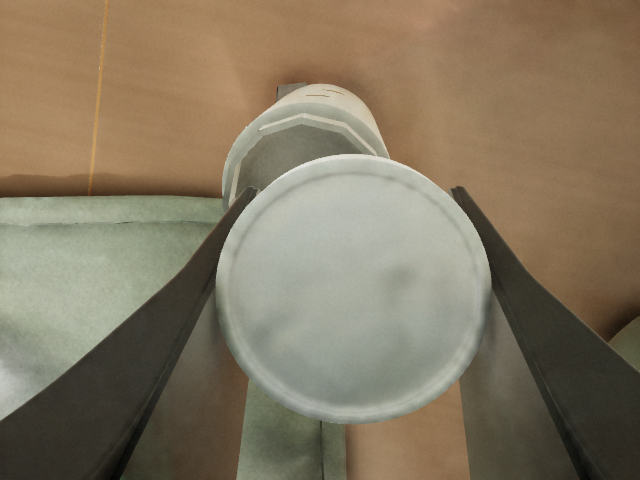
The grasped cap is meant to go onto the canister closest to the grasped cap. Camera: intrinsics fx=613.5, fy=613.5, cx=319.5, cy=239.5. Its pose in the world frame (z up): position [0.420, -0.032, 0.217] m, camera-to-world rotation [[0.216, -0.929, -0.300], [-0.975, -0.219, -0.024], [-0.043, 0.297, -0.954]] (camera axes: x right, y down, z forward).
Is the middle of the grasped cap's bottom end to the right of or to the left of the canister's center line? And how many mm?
10.4 mm right

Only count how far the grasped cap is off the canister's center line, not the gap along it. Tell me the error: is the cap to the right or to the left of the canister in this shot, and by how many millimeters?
To the right, 10.4 millimeters

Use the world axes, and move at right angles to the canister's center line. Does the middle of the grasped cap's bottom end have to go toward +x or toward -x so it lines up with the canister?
+x

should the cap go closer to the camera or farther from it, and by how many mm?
closer to the camera, 4.4 mm

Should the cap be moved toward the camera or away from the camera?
toward the camera

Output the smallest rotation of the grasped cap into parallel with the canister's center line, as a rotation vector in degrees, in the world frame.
[2, -6, 0]

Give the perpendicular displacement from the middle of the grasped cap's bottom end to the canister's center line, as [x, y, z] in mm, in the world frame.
[3.3, 10.9, 0.0]

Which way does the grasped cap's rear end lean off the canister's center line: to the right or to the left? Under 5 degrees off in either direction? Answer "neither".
neither

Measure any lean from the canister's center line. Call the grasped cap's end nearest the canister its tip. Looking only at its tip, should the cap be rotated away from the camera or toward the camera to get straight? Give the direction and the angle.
Toward the camera, 6°

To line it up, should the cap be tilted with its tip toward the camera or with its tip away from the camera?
Tilt it 6° with its tip toward the camera.

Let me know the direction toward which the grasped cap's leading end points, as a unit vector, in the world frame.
[-0.10, -0.03, -0.99]
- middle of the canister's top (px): (305, 202)
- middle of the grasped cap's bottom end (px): (351, 277)
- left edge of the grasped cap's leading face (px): (229, 262)
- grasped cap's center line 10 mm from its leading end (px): (351, 294)
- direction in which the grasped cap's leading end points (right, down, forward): [0.05, -0.19, 0.98]

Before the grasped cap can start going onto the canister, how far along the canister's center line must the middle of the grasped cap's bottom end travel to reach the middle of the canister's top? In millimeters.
Hard to tell from nearly end-on: roughly 22 to 37 mm. A side view would help.
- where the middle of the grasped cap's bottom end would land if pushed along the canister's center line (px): (350, 227)
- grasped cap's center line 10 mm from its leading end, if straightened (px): (352, 301)
